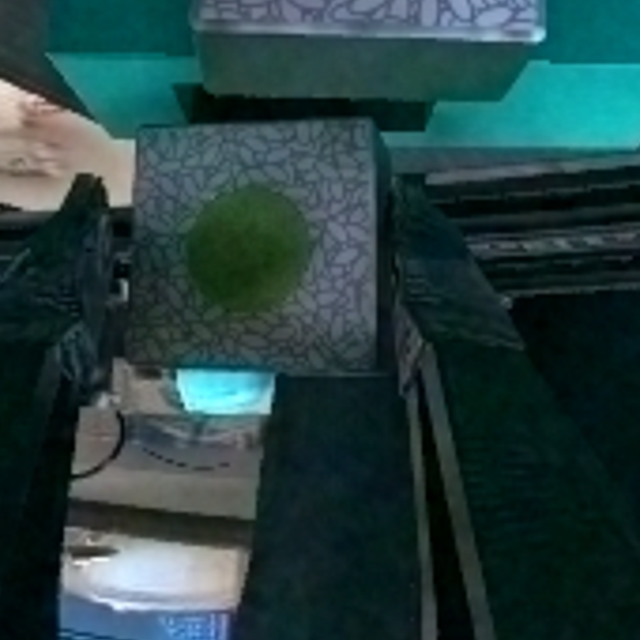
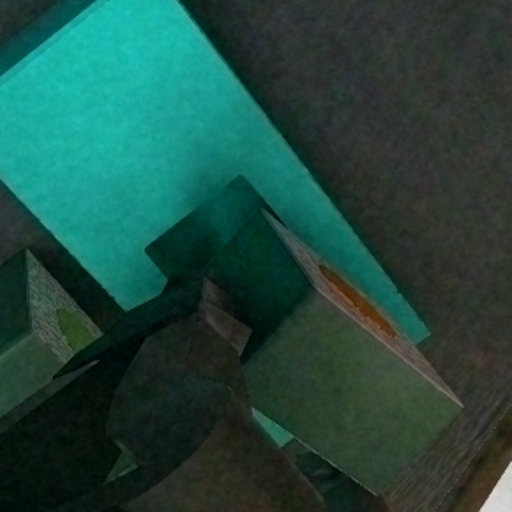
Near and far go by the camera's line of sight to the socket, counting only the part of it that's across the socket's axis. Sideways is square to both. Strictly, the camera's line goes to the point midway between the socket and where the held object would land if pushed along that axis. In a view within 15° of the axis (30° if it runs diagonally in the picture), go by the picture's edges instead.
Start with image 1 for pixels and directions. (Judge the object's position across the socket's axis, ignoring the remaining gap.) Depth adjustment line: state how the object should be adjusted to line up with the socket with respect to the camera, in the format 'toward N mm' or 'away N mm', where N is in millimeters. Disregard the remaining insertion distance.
toward 4 mm
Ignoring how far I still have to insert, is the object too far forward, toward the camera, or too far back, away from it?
It's too far back.
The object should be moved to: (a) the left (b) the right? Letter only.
b
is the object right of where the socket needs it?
no
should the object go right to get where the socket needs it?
yes
